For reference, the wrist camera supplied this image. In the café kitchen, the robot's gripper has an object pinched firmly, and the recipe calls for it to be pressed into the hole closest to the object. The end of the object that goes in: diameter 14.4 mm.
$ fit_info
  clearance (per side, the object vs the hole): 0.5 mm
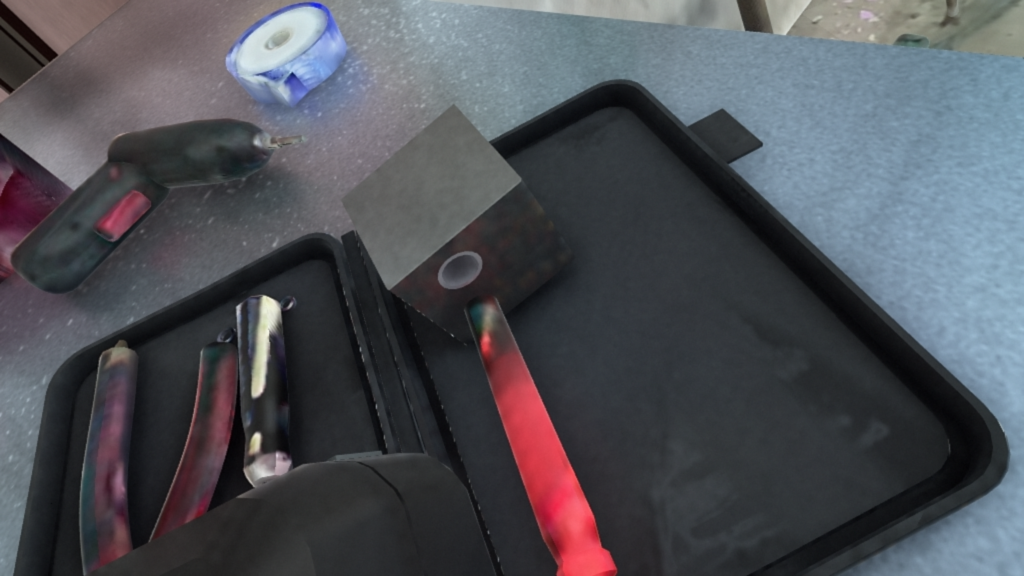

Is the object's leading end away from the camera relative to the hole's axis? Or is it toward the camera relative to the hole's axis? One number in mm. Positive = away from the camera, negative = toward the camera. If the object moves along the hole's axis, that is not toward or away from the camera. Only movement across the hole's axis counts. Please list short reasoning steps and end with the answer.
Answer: Leading end at (480, 306), hole at (460, 270)
Gap along the axis ≈ 13.5 mm
Pushed straight in, it lands at (465, 283)
Its miss has a component of 13.4 px away from the camera
Scale that way ≈ 1.67 px/mm
Offset = 13.4 / 1.67 = 8.0 mm
Final answer: +8.0

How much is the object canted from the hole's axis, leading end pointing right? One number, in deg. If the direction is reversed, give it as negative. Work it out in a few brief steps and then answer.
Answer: Leading end at (480, 306)
50 mm back along its center line: (526, 421)
If it were straight, that would be at (548, 409)
The difference has a component of 24.9 px left
At about 3.1 px/mm, that's 24.9 / 3.1 = 8.0 mm
Its rear end leans asin(8.0 / 50) = 9° that way, so its leading end points right
Final answer: +9

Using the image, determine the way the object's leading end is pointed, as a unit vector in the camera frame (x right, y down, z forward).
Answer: [-0.33, -0.73, 0.60]
